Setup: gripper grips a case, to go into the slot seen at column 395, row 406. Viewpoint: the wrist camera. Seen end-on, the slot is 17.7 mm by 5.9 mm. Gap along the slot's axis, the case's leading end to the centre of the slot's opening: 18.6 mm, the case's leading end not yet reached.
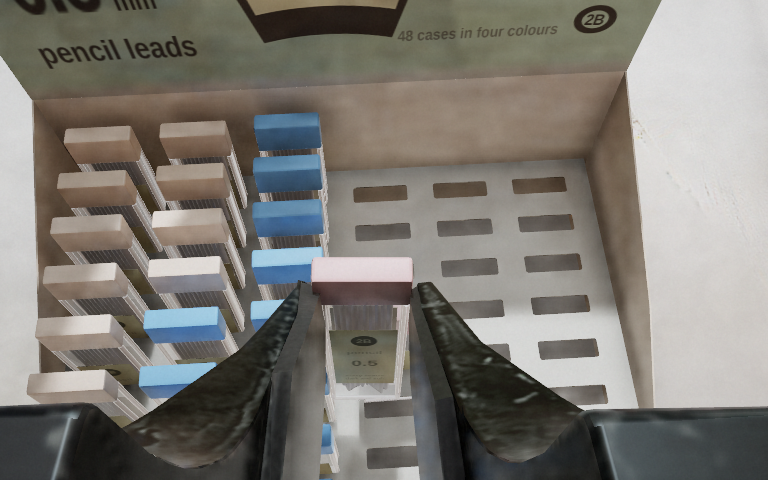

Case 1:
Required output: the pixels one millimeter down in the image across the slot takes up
3.5
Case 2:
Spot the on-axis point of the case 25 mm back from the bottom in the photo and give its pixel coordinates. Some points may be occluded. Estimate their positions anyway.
[364, 358]
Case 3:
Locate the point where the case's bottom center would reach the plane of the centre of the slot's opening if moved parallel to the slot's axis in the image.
[366, 408]
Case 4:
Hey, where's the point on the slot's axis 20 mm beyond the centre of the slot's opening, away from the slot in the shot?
[396, 387]
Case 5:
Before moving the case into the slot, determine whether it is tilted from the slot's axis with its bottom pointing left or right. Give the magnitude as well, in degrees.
0.6 degrees left
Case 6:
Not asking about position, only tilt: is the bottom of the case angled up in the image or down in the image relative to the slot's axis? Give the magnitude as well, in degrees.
1.1 degrees down
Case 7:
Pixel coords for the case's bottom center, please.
[365, 390]
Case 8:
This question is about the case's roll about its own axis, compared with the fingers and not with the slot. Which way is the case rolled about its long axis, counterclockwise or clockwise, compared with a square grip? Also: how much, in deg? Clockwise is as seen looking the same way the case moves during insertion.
1.0 degrees clockwise
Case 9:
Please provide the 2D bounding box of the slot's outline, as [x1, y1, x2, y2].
[364, 395, 426, 418]
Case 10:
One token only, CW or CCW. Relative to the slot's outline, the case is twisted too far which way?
CW
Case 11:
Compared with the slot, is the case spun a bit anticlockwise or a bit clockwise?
clockwise
